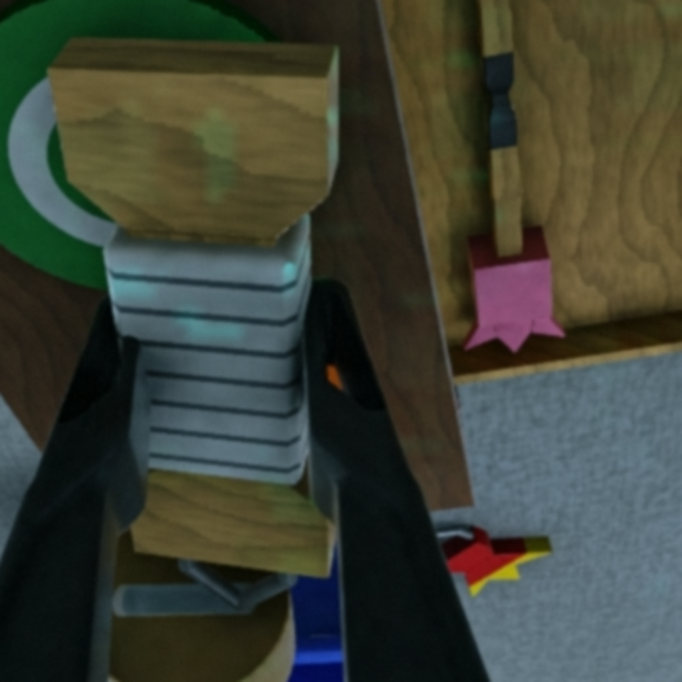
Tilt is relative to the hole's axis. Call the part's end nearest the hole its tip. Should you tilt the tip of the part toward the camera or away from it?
away
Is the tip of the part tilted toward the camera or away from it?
toward
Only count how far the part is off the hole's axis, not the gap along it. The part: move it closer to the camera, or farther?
Farther
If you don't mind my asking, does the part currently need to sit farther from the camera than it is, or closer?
farther
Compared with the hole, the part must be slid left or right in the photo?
Left
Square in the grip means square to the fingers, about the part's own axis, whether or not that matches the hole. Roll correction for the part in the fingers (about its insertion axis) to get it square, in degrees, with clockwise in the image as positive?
-11°
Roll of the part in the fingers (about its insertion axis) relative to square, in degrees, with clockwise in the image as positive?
11°
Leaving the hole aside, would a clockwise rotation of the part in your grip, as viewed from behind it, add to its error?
Yes
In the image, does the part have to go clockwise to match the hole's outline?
No.
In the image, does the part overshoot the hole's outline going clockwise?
Yes.
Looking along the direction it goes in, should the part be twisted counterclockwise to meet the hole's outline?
Yes.
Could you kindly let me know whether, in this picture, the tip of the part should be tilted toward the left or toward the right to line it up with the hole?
The tip should be tilted toward the right.
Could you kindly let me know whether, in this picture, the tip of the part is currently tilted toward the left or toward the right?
The tip is tilted toward the left.
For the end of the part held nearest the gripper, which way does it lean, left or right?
right
